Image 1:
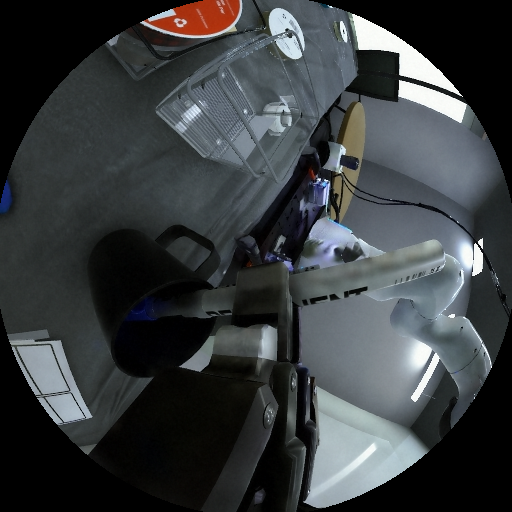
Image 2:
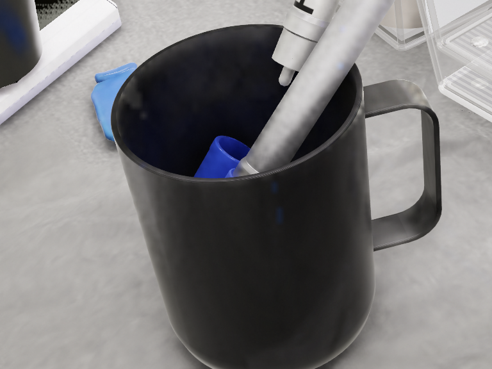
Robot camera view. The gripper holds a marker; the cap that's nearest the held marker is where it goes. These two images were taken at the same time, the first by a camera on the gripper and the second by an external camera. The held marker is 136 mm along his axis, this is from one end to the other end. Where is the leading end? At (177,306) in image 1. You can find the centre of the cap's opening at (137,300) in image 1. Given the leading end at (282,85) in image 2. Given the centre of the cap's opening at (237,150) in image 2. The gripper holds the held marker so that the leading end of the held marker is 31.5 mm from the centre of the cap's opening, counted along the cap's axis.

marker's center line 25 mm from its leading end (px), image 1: (209,303)
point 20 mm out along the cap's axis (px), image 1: (157,299)
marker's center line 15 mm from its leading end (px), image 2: (299,44)
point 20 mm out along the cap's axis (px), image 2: (265,104)
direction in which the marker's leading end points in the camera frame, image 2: [-0.37, 0.89, 0.28]
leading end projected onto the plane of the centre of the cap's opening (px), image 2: (237,159)
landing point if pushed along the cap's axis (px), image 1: (143,307)

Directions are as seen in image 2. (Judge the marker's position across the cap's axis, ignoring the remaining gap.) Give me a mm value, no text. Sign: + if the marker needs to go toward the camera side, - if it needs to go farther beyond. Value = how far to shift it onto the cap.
-7

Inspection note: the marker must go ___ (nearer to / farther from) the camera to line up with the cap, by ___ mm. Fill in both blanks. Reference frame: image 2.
Farther from, 7 mm

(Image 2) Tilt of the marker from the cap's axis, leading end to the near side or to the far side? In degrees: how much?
near side, 7°

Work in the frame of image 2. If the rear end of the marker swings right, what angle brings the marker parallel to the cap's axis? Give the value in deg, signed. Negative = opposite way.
9

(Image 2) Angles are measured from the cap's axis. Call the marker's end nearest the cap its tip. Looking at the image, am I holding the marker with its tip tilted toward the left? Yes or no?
No
